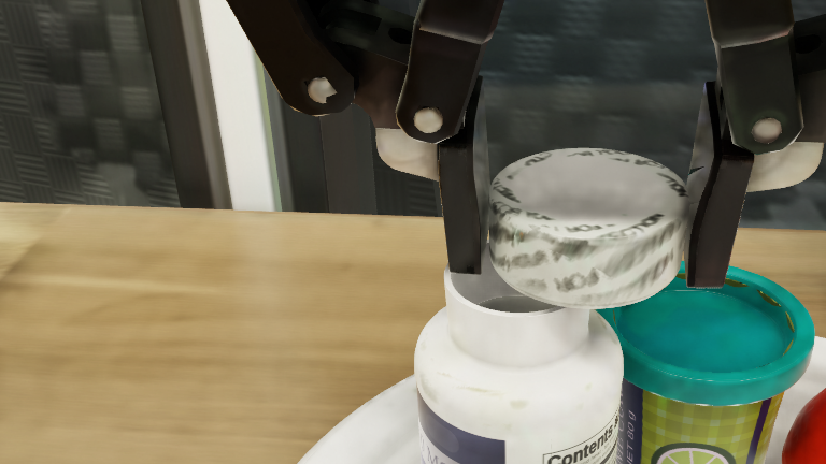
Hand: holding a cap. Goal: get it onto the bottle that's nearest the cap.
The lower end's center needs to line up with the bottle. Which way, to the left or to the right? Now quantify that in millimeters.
left, 13 mm
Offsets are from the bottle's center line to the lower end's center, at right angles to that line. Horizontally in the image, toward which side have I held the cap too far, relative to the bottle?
The right.
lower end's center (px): (582, 259)
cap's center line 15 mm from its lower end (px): (586, 196)
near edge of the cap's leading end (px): (584, 313)
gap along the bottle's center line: 3 mm
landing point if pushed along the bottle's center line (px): (582, 270)
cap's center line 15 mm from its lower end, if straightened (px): (585, 196)
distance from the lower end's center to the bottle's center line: 13 mm
